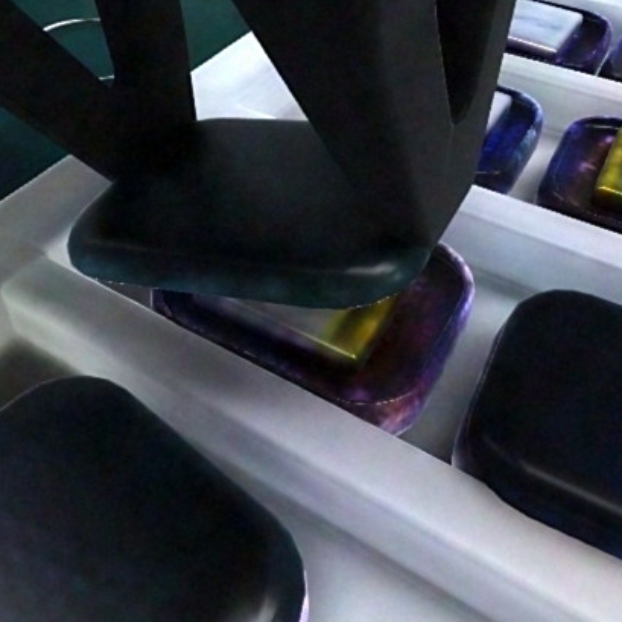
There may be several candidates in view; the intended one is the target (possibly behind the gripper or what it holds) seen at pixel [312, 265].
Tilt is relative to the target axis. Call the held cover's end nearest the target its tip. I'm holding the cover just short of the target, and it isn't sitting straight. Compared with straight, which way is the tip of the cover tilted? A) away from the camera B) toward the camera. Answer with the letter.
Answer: B

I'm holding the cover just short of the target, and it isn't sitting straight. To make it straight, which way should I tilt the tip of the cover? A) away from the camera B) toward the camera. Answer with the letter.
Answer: A

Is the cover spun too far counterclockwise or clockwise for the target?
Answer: Counterclockwise

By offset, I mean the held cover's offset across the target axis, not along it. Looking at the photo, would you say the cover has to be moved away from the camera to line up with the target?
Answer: Yes

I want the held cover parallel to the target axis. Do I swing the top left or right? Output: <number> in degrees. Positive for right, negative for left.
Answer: 8

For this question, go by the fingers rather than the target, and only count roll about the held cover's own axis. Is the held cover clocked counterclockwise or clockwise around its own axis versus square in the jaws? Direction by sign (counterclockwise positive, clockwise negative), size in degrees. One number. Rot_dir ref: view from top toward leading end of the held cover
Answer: 15
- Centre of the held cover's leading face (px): (266, 201)
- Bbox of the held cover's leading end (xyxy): [35, 128, 464, 323]
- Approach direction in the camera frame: [-0.02, 0.70, 0.71]
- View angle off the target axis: 45°
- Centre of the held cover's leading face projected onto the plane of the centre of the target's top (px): (270, 291)
